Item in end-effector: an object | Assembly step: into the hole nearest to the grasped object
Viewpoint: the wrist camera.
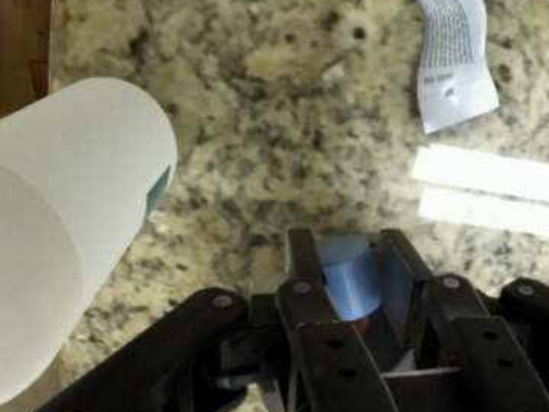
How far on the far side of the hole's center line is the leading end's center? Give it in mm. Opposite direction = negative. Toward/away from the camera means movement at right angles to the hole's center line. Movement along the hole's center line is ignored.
-2.9

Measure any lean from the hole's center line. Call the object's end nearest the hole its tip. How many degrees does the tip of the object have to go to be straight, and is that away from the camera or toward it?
3°, away from the camera

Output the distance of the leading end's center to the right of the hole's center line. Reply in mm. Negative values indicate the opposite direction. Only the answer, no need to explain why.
7.0

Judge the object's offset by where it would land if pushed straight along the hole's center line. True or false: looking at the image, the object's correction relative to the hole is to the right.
False

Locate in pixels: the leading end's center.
(351, 303)

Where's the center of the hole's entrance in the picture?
(334, 326)

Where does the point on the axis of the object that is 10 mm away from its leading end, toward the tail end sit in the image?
(344, 276)

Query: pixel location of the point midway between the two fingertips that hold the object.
(343, 255)

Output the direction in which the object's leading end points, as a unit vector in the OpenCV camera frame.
[0.29, 0.92, 0.24]

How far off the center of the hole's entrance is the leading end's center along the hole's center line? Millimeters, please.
9.0 mm

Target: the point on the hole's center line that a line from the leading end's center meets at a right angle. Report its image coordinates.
(328, 304)

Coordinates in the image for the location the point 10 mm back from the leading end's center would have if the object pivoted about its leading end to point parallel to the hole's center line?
(344, 277)

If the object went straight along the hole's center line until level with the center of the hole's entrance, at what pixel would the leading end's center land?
(356, 325)
